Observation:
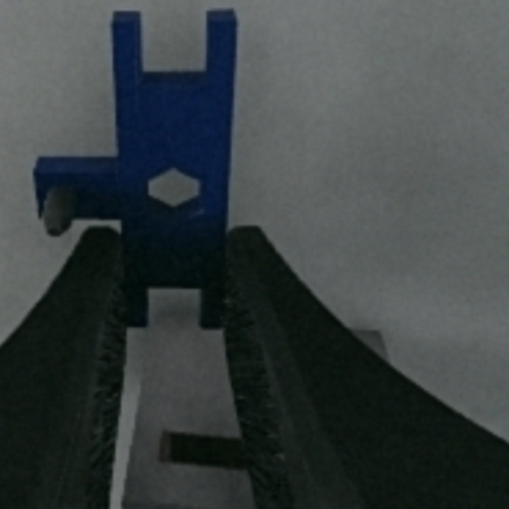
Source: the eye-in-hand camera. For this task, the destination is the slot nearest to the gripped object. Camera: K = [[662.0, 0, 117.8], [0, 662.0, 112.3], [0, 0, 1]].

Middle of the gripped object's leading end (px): [173, 319]
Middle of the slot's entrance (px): [221, 451]
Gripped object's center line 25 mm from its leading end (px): [173, 215]
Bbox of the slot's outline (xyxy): [167, 433, 277, 472]
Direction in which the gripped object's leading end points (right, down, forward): [0.04, 0.87, 0.50]
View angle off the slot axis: 44°
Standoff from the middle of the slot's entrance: 19.7 mm
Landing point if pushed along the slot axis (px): [173, 402]
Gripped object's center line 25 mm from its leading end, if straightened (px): [173, 201]
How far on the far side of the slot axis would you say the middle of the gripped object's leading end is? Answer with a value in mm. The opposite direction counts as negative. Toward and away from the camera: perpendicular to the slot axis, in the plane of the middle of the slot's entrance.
11.3
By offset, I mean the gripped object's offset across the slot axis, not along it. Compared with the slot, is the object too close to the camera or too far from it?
Too far
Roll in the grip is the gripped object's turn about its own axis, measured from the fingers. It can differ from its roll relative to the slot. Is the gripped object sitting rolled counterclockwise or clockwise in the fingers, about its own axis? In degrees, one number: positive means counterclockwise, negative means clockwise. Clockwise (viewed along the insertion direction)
-1
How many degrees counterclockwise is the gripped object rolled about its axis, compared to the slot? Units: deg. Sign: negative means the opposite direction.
5
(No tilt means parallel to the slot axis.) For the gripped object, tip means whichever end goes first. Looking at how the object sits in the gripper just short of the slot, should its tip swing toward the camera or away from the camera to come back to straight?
Its tip should swing 11° toward the camera.
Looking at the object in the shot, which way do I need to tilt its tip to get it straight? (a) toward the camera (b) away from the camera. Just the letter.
a
